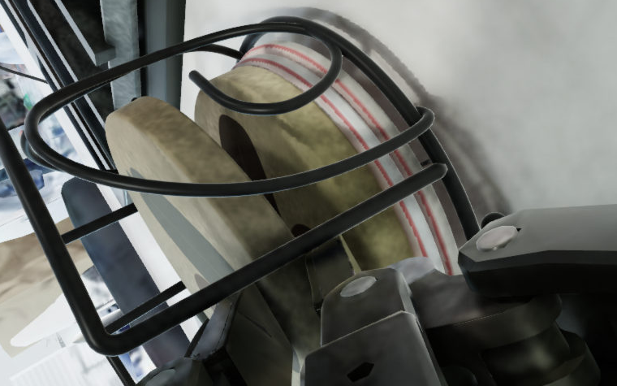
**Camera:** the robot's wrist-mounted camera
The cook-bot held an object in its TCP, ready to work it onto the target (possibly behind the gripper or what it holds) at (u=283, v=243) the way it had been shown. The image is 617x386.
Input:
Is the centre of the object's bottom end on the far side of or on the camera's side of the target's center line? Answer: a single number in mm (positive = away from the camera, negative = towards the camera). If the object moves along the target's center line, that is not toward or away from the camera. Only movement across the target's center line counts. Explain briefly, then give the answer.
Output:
Leading end at x=240, y=258, target at x=283, y=243
Gap along the axis ≈ 13.8 mm
Pushed straight on, it lands at x=282, y=234
Its miss has a component of 3.9 px towards the camera
Scale that way ≈ 1.12 px/mm
Offset = 3.9 / 1.12 = 3.5 mm
=> -3.5
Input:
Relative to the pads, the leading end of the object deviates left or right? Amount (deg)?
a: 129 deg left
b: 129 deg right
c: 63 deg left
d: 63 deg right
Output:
d
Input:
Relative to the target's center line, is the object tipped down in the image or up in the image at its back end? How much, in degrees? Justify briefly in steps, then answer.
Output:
Leading end at x=240, y=258
10 mm back along its center line: x=210, y=280
If it were straight, that would be at x=208, y=277
The difference has a component of 3.5 px down in the image
At about 3.79 px/mm, that's 3.5 / 3.79 = 0.9 mm
Its back end leans asin(0.9 / 10) = 5° that way, so its leading end points up in the image
=> Down, 5 deg
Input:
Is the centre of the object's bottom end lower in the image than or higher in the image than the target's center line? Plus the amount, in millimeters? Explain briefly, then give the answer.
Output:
Leading end at x=240, y=258, target at x=283, y=243
Gap along the axis ≈ 13.8 mm
Pushed straight on, it lands at x=282, y=234
Its miss has a component of 8.5 px up in the image
Scale that way ≈ 3.55 px/mm
Offset = 8.5 / 3.55 = 2.4 mm
=> Higher, 2.4 mm
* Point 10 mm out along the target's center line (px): x=253, y=261
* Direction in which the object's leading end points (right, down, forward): [0.76, -0.53, 0.37]
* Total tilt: 5 deg
